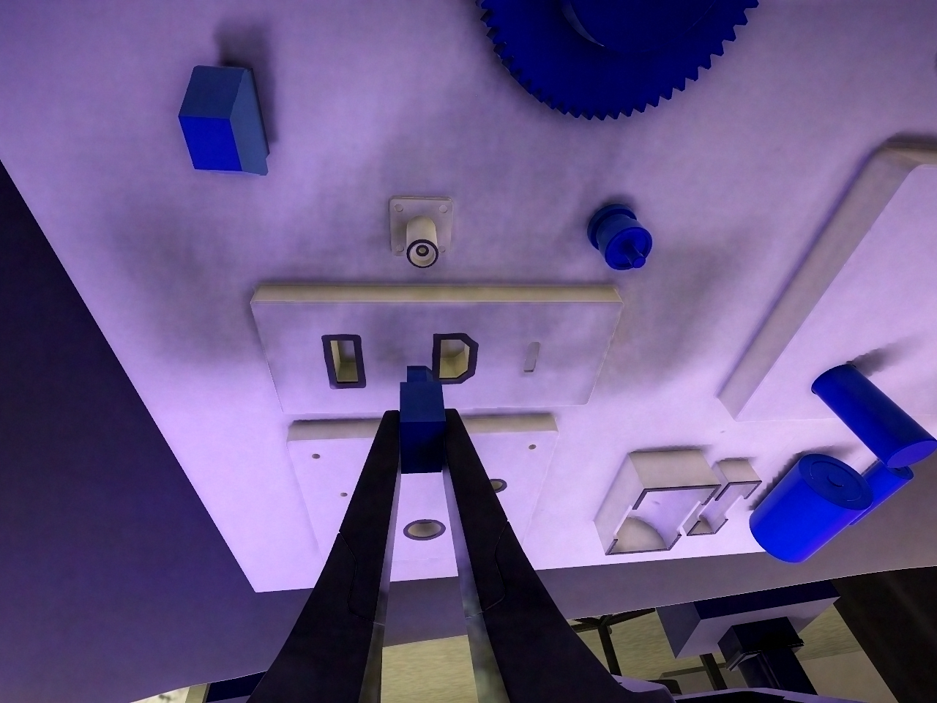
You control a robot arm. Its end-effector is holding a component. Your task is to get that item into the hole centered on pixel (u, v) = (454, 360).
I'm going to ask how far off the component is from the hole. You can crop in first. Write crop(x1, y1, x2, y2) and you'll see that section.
crop(340, 310, 510, 480)
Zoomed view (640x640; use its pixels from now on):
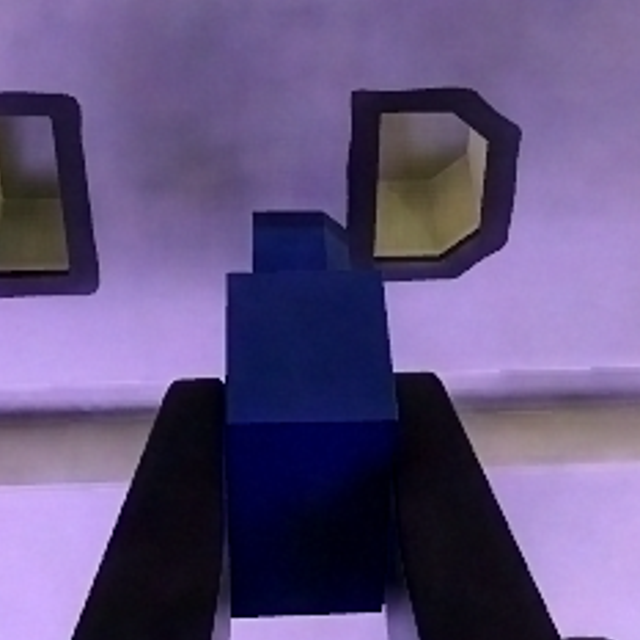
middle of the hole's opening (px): (431, 190)
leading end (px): (298, 286)
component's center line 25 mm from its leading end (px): (307, 506)
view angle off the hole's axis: 42°
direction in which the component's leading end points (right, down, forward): [-0.12, -0.59, 0.80]
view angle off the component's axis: 40°
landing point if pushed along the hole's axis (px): (295, 195)
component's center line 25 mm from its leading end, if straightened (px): (305, 524)

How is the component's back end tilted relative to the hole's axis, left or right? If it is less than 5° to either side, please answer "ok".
ok

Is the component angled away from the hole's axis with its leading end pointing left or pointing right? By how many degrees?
left, 1°

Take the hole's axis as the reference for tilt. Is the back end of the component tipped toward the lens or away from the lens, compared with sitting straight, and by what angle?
Toward the lens, 5°

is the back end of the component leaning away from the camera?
no

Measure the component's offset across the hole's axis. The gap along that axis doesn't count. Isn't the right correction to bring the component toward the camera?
No

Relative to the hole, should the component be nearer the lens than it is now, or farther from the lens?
Farther
